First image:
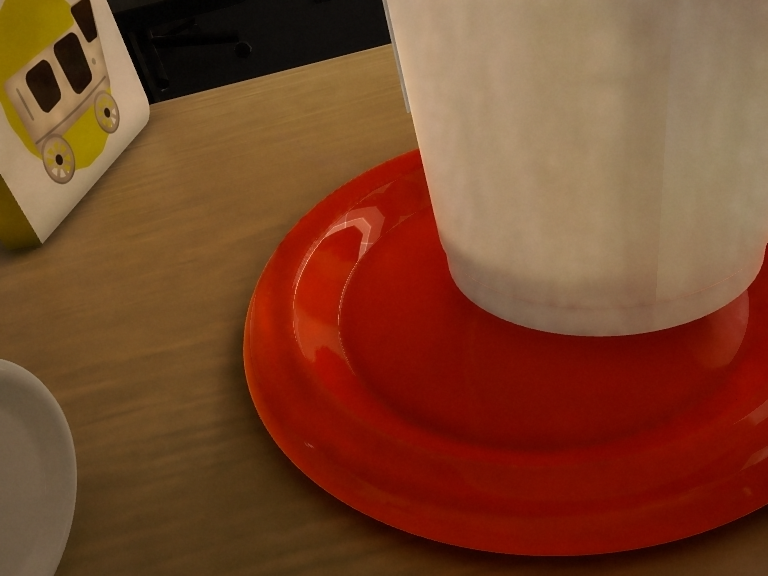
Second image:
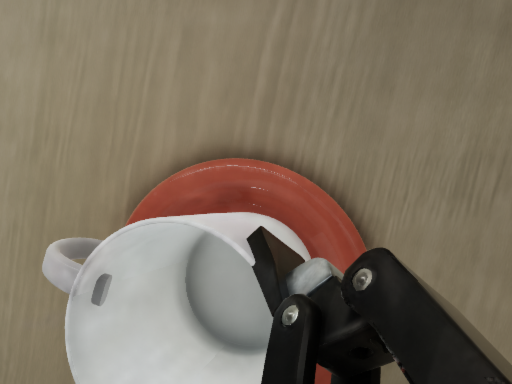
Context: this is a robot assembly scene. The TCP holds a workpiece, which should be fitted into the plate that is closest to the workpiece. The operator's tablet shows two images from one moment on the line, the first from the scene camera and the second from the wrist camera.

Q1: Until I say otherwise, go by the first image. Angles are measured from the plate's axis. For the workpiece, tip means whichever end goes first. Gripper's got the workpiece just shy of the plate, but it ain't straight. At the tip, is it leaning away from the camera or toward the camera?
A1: Toward
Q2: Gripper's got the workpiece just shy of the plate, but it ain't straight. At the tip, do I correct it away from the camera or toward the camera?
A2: Away
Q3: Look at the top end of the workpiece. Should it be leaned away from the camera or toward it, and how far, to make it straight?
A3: Toward the camera, 4 degrees
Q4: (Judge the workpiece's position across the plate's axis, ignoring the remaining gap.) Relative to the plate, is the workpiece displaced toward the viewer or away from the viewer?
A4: Toward the viewer
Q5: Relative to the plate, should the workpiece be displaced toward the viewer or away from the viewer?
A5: Away from the viewer
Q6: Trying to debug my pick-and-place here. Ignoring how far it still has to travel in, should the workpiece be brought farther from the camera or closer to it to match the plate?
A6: Farther
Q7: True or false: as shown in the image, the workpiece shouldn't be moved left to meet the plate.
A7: False
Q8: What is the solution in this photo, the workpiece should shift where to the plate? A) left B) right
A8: A
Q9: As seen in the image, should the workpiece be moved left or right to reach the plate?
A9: Left
